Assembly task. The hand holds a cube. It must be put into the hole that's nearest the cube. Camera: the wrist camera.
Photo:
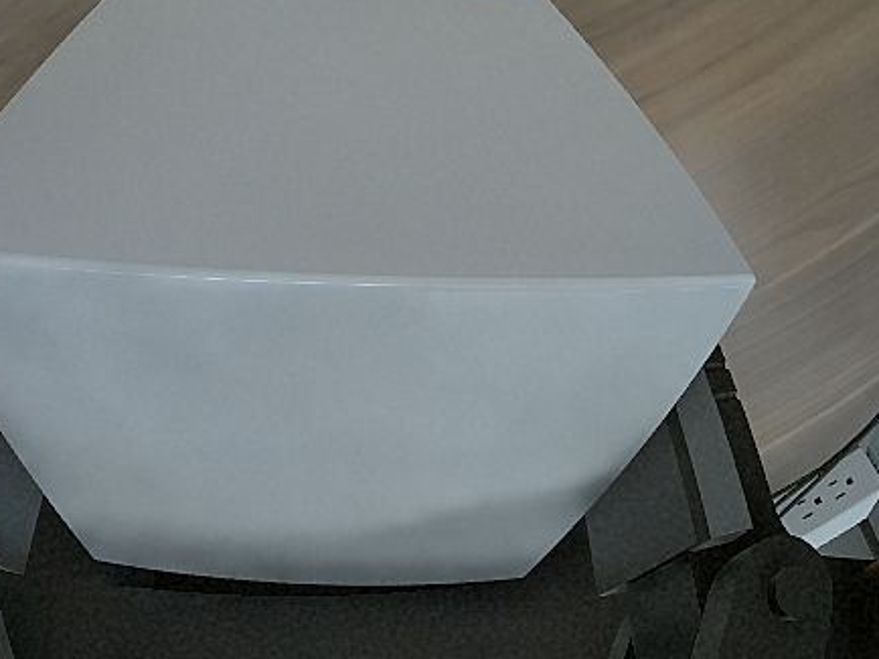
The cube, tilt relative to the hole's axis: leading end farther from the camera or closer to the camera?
farther
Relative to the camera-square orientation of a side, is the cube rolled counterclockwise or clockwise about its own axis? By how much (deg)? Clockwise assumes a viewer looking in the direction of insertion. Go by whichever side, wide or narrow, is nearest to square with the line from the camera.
counterclockwise, 1.0°
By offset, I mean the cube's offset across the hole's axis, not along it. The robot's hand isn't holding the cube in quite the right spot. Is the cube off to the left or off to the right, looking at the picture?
It's off to the right.
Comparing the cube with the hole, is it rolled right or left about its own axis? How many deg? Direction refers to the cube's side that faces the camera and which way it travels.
left, 3.1°
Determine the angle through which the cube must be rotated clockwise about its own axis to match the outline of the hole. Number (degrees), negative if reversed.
-3.1
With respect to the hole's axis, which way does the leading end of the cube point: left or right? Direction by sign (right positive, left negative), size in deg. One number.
-0.6
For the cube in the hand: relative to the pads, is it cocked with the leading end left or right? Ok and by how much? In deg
left, 0.2°
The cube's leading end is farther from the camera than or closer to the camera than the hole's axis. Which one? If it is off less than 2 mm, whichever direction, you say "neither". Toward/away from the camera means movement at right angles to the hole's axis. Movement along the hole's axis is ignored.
neither
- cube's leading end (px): (316, 407)
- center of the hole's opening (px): (309, 430)
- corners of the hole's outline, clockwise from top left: (161, 308), (451, 307), (520, 578), (101, 583)
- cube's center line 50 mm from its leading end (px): (329, 176)
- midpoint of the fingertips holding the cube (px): (323, 294)
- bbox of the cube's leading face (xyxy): [93, 268, 524, 578]
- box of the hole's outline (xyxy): [101, 307, 520, 583]
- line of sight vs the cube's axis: 32.7°
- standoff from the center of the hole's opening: 7.9 mm
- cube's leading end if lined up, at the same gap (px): (310, 405)
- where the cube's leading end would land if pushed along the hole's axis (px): (315, 432)
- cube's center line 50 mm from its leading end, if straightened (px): (325, 157)
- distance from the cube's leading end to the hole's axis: 1.2 mm
